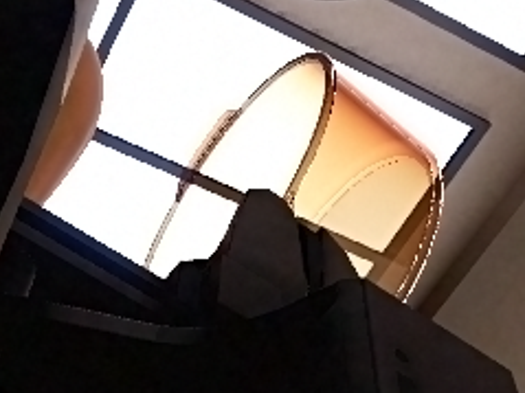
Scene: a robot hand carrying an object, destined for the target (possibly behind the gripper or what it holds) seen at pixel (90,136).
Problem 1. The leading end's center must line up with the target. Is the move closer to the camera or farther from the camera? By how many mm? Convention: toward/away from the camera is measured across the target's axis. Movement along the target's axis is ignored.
Unclear from this view: somewhere between 5.0 mm closer and 14.0 mm farther. I'd look again from closer, or from another side.

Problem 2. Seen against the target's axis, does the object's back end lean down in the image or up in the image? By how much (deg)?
9° down

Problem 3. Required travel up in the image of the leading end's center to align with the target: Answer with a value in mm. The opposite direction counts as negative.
0.6
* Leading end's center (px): (221, 196)
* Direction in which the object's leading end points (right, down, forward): [-0.82, -0.51, -0.25]
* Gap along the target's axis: 34.3 mm
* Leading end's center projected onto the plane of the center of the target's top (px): (93, 140)
